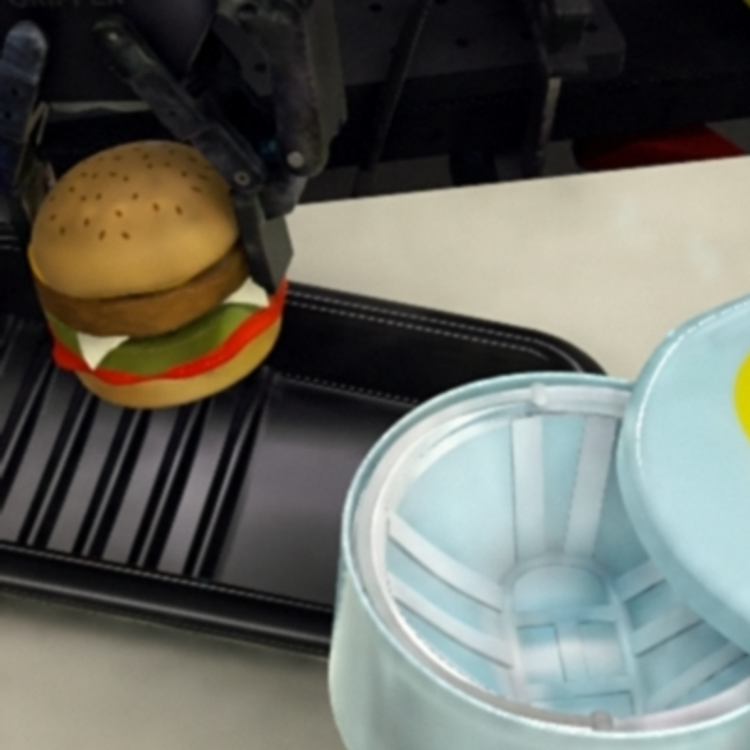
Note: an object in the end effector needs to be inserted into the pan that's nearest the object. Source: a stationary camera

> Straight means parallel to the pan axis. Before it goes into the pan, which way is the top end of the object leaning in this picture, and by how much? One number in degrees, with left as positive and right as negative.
17°
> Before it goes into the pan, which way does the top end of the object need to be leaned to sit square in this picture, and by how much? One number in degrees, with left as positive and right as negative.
-17°
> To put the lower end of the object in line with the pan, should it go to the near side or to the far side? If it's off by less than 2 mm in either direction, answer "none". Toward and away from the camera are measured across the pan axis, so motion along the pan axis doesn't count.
Near side
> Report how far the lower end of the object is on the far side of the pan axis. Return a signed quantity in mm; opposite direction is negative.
+19
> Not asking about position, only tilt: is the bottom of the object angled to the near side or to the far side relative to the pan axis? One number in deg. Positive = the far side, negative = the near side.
-6
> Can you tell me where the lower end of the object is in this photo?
(175, 342)
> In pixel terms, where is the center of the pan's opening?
(228, 429)
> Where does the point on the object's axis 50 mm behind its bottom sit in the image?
(134, 213)
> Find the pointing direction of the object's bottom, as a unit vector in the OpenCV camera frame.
[0.16, 0.76, 0.63]
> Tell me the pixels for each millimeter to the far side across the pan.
2.3
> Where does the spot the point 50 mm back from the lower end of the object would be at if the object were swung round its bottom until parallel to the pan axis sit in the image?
(182, 221)
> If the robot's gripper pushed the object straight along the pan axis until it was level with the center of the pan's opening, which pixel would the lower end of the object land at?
(173, 384)
